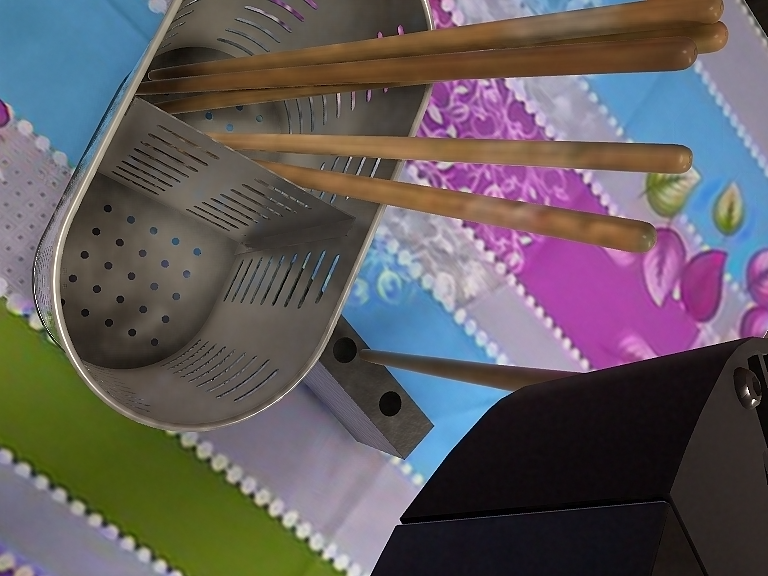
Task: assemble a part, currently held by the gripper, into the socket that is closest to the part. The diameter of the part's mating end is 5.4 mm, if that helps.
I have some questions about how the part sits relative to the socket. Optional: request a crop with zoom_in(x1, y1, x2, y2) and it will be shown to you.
zoom_in(310, 310, 410, 410)
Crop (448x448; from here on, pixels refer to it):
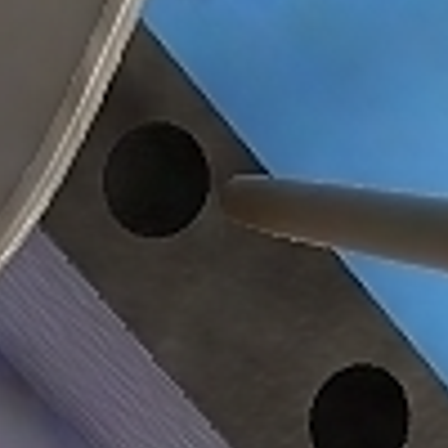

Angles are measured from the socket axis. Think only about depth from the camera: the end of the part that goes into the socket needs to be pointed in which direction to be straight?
Toward the camera

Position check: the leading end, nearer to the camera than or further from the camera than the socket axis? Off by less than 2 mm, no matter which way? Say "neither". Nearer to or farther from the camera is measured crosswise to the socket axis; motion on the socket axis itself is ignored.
further

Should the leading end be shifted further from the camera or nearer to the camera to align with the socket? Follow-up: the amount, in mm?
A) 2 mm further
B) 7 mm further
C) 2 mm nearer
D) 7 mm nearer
D
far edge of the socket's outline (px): (209, 188)
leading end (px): (234, 198)
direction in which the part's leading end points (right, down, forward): [-0.31, 0.04, 0.95]
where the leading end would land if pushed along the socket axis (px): (223, 196)
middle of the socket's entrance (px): (156, 180)
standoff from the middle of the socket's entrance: 2 mm
